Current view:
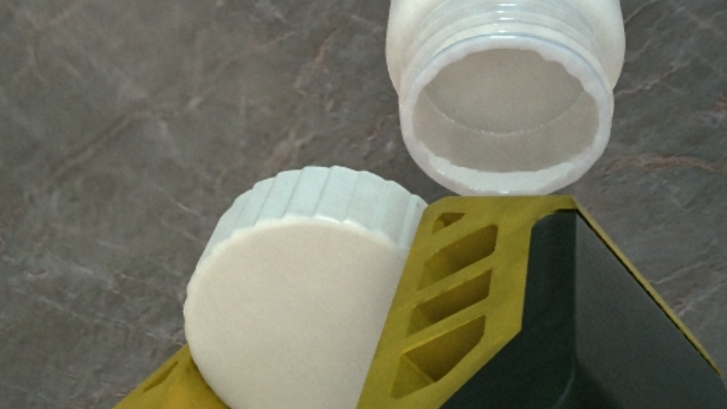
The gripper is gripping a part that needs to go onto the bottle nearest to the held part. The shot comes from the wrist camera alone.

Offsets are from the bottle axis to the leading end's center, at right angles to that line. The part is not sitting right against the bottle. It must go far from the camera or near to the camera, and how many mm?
Near to the camera, by 7.8 mm.
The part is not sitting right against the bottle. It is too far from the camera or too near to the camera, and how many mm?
Too far from the camera, by 7.8 mm.
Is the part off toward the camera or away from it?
away
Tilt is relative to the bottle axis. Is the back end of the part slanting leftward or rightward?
It slants leftward.
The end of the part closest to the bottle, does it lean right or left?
It leans right.
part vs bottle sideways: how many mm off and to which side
25.1 mm, left
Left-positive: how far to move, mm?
-25.1 mm
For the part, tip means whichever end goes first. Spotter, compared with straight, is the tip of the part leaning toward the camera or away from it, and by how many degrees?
Away from the camera, 12°
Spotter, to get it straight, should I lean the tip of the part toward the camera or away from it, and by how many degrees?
Toward the camera, 12°
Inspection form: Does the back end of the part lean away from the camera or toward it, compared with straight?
The back end leans 12° toward the camera.
